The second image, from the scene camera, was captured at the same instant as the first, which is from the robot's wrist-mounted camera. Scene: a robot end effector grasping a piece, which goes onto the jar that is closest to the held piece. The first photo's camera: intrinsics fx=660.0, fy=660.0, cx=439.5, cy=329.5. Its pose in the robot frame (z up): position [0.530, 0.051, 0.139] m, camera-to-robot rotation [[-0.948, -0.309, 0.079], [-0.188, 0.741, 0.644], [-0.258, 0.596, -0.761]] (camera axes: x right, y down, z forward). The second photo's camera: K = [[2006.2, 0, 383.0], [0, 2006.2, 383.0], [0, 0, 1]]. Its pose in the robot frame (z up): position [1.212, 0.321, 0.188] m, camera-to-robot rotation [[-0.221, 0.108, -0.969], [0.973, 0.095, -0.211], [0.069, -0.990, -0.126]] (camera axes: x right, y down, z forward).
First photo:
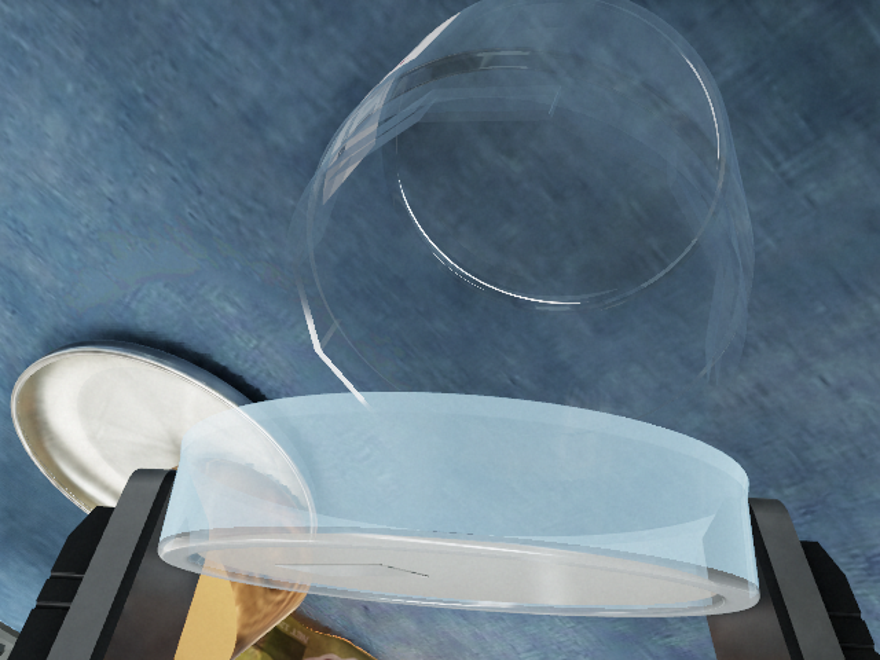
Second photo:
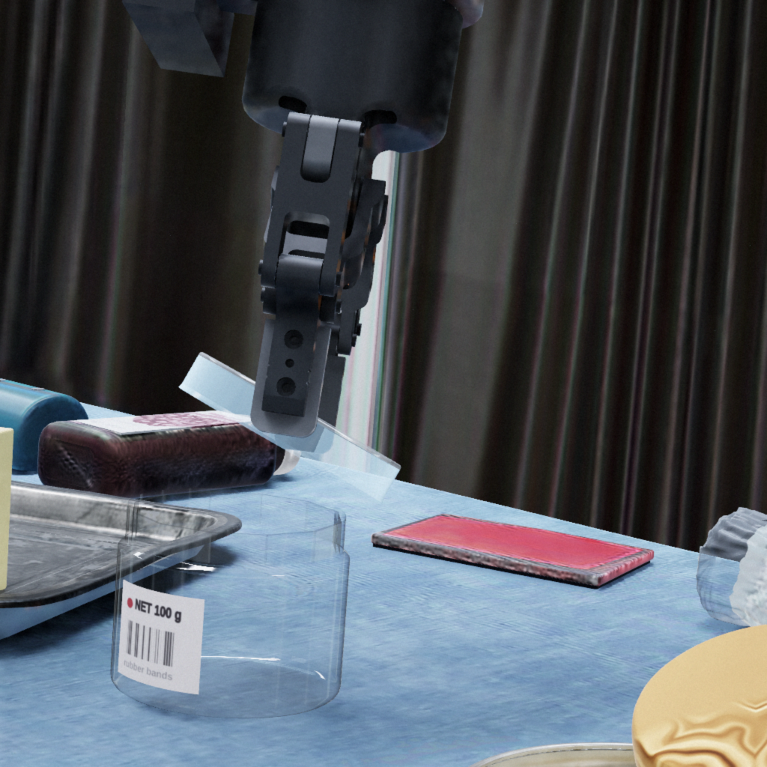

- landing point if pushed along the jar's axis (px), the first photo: (490, 383)
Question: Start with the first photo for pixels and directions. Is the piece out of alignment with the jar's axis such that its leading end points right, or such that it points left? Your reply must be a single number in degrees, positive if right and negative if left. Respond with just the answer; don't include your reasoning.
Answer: -14
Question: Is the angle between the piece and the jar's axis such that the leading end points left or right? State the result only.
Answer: left
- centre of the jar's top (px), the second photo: (237, 511)
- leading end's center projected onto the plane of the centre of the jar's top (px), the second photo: (276, 514)
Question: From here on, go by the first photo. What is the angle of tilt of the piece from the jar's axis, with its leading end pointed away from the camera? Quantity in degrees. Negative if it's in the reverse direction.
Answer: -24
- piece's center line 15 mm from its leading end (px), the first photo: (451, 590)
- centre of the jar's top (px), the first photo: (495, 324)
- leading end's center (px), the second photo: (280, 445)
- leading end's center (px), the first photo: (458, 488)
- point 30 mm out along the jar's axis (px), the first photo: (453, 451)
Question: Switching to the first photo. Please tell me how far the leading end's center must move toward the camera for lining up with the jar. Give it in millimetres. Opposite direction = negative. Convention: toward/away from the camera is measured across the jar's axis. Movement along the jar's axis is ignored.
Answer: 14
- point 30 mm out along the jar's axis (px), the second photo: (242, 429)
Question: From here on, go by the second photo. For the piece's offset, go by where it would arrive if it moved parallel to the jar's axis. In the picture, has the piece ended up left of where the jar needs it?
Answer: No
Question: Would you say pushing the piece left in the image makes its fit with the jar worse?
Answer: No
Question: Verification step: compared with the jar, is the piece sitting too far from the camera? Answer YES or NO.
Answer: NO
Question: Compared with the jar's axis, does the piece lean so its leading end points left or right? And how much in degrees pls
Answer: left, 26 deg
